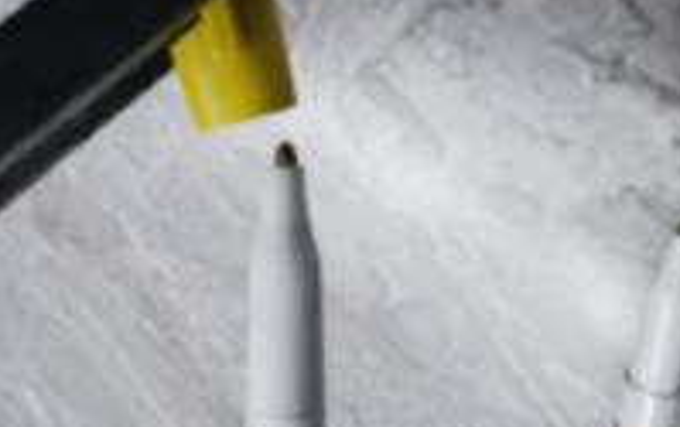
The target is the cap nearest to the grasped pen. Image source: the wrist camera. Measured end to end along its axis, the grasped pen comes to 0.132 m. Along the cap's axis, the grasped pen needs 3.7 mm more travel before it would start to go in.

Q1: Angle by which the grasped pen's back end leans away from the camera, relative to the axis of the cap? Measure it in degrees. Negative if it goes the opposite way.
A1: -4
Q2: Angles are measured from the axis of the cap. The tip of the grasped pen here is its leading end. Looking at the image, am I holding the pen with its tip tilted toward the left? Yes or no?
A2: No
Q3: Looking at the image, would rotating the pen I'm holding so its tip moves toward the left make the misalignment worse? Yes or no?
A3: No
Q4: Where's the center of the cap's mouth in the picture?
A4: (248, 119)
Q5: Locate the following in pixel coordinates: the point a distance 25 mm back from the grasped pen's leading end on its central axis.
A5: (286, 367)
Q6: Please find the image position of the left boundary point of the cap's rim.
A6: (203, 131)
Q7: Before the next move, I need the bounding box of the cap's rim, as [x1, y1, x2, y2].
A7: [203, 107, 292, 131]
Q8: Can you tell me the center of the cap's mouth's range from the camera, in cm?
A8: 8.4 cm
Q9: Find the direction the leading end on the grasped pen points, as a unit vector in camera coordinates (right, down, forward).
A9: [0.00, -1.00, 0.03]
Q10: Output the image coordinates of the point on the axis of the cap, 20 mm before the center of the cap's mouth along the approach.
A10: (297, 302)
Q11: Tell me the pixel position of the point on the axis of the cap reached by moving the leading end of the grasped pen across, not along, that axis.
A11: (257, 153)
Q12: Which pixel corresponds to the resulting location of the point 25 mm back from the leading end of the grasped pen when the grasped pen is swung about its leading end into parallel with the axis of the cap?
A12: (342, 354)
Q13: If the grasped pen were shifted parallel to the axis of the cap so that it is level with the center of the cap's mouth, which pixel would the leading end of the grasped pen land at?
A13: (276, 109)
